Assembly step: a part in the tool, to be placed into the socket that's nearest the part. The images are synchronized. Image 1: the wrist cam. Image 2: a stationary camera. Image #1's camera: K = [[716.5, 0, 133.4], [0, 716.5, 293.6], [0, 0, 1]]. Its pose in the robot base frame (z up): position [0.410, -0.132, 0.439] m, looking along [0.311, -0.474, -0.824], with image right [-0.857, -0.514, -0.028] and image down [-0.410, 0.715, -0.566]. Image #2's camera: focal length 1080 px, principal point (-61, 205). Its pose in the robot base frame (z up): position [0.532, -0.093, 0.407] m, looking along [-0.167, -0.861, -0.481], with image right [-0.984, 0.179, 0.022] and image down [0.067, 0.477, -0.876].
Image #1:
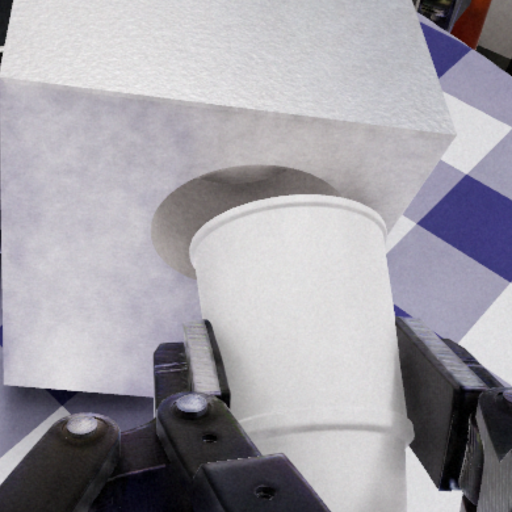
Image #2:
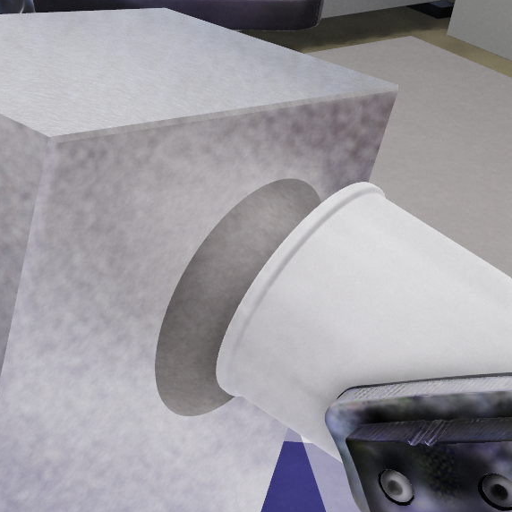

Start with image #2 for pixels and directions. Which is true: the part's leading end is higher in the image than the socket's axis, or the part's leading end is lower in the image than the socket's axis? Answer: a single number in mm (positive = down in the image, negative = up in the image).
-6.2
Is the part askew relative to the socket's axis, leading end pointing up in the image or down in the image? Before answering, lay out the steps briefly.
Leading end at (298, 288)
20 mm back along its center line: (398, 353)
If it were straight, that would be at (402, 340)
The difference has a component of 14.0 px down in the image
At about 6.0 px/mm, that's 14.0 / 6.0 = 2.3 mm
Its tail end leans asin(2.3 / 20) = 7° that way, so its leading end points up in the image
Final answer: Up
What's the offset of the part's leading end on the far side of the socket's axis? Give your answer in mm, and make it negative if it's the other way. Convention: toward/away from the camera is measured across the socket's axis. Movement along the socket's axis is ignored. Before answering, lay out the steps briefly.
Image #2: leading end at (298, 288), socket at (244, 300)
Image #1: leading end at (285, 243), socket at (248, 232)
Let g be the gap along the axis, d the offset away from image #2's camera, and s the offset downward in image #2
s ≈ -6.2 mm
In image #2 it looks 7.1 mm out along the axis: 0.9 g + 0.43 d + 0.01 s = 7.1
In image #1 it looks 8.4 mm across the axis (right is positive): 0.72 d - 0.69 s = 8.4
Solving: g = 5.2 mm, d = 5.7 mm
Final answer: 5.7
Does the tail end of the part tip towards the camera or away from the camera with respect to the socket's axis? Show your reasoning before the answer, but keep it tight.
If it were straight, the part would be seen about 66° from end-on
It's seen about 74° from end-on
Its tail end leans 74 - 66 = 8° away from the camera, so its leading end points towards the camera
Final answer: Away
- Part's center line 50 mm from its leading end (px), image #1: (312, 452)
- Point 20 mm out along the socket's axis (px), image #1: (254, 299)
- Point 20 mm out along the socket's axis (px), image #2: (344, 352)
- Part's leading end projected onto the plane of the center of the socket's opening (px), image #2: (273, 275)
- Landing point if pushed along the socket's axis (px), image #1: (283, 227)
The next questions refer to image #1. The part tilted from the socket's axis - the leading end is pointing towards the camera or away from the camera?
Towards
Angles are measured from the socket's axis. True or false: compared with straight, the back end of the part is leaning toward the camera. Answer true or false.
false
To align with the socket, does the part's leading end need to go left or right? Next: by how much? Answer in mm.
Left, 8.4 mm
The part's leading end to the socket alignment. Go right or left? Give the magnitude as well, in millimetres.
Left, 8.4 mm
